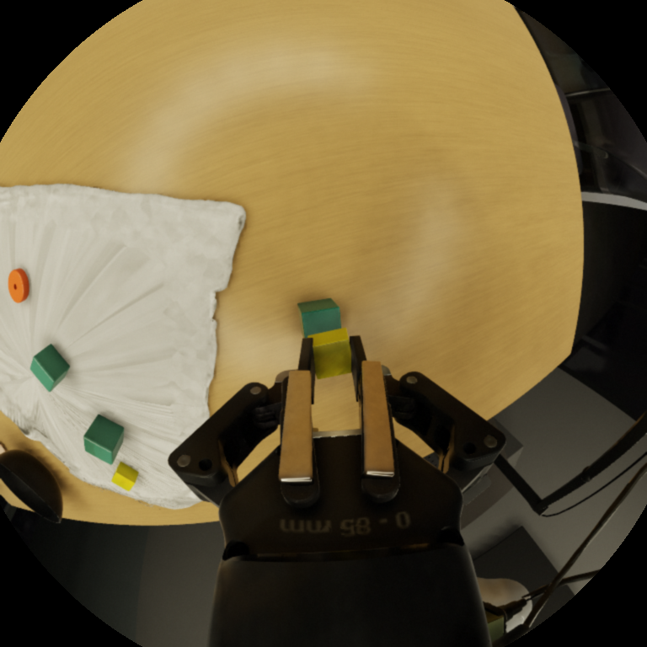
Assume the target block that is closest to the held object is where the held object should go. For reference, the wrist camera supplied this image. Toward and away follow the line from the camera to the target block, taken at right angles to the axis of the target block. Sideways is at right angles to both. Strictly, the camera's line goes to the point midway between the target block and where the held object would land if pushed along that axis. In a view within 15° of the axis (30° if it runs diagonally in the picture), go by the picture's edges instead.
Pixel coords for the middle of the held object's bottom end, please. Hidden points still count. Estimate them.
(331, 347)
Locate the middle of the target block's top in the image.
(322, 326)
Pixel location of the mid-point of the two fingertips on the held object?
(331, 350)
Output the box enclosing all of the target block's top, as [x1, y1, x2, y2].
[301, 306, 342, 346]
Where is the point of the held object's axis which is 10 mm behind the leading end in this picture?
(331, 356)
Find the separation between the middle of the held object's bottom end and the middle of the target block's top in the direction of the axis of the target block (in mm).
26.8
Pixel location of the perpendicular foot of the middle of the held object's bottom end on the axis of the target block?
(331, 341)
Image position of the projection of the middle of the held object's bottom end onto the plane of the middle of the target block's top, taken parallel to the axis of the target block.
(322, 332)
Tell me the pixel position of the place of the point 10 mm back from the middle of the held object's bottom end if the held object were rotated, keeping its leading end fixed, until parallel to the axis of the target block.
(334, 354)
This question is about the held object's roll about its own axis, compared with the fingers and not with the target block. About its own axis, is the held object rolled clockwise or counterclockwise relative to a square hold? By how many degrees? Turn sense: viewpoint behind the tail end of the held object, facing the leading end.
9° counterclockwise
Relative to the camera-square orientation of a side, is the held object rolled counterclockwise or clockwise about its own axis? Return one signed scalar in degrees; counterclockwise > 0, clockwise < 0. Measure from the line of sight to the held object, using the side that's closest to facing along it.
+8
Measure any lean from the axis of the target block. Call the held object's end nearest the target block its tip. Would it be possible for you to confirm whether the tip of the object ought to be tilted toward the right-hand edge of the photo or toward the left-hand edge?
It ought to be tilted toward the left-hand edge.
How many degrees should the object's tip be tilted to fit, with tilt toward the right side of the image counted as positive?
-13°
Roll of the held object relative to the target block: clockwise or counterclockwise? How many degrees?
9° counterclockwise
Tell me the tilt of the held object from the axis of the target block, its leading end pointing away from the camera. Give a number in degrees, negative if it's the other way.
-2
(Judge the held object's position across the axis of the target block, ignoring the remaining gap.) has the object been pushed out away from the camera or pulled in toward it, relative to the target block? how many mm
pushed out away from the camera, 4.0 mm
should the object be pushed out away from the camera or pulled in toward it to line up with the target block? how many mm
pulled in toward the camera, 4.0 mm
